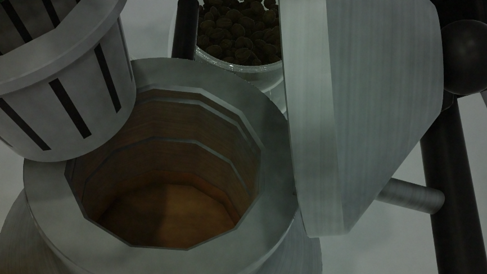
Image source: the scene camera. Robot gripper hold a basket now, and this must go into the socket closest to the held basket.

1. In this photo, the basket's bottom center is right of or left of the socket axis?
left
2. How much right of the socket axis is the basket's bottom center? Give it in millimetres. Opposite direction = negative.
-23.0
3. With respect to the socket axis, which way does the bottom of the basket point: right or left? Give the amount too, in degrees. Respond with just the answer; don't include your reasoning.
right, 16°
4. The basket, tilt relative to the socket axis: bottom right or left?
right
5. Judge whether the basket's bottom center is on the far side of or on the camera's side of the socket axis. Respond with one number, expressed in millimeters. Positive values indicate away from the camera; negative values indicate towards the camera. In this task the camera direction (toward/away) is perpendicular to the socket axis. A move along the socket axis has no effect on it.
15.2
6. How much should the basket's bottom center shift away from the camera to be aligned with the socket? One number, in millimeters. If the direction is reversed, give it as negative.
-15.2
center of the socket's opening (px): [169, 160]
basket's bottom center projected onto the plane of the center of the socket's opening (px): [70, 116]
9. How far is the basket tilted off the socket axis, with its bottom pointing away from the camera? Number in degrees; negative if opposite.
-4
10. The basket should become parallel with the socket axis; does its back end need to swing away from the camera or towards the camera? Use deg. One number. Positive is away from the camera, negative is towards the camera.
-4
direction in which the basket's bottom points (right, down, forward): [0.12, 0.56, 0.82]
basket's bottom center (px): [68, 105]
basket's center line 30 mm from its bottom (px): [11, 13]
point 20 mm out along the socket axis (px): [170, 112]
